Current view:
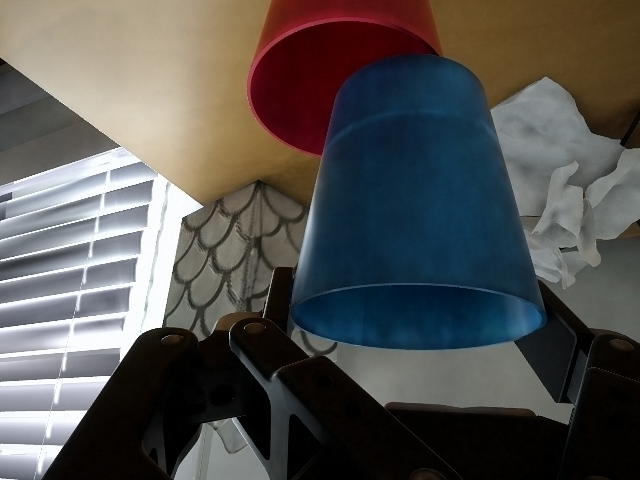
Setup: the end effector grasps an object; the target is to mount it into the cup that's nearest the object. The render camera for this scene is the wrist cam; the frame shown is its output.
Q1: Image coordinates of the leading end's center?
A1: (407, 109)

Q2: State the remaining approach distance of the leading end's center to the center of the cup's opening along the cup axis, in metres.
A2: 0.0022 m

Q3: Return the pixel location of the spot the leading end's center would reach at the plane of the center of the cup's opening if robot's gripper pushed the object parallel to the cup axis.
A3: (407, 105)

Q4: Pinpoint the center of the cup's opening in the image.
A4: (347, 101)

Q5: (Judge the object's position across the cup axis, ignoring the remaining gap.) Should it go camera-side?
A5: Yes.

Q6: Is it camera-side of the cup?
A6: No.

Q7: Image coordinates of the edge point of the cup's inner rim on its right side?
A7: (446, 97)

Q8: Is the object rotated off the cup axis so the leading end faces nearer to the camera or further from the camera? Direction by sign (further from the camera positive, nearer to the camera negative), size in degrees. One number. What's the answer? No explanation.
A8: -1

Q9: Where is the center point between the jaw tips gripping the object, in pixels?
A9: (399, 287)

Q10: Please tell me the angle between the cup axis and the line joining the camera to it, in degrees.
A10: 49

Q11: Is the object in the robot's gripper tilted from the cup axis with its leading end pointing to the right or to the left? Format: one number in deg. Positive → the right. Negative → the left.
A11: +1

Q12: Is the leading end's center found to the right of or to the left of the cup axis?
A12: right
